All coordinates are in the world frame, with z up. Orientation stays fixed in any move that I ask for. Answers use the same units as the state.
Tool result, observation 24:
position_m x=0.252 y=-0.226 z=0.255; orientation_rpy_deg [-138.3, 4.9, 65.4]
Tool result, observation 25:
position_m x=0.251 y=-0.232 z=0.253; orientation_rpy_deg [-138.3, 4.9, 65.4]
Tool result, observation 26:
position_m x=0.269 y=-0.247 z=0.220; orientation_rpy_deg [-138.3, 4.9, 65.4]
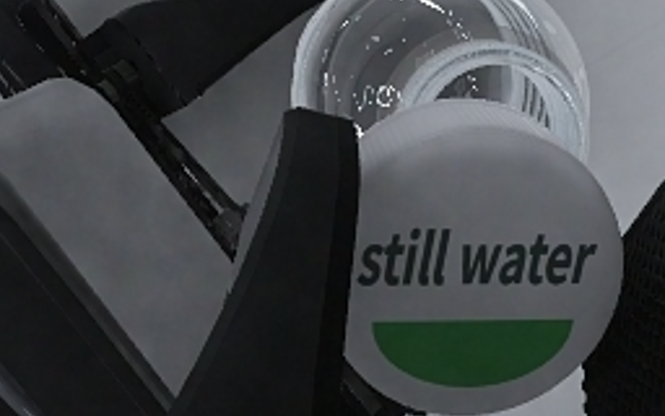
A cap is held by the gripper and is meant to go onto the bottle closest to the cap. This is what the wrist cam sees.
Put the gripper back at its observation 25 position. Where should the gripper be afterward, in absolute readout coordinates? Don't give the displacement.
x=0.251 y=-0.232 z=0.253

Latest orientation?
[-138.3, 4.9, 65.4]

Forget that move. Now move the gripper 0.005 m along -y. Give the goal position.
x=0.269 y=-0.252 z=0.220
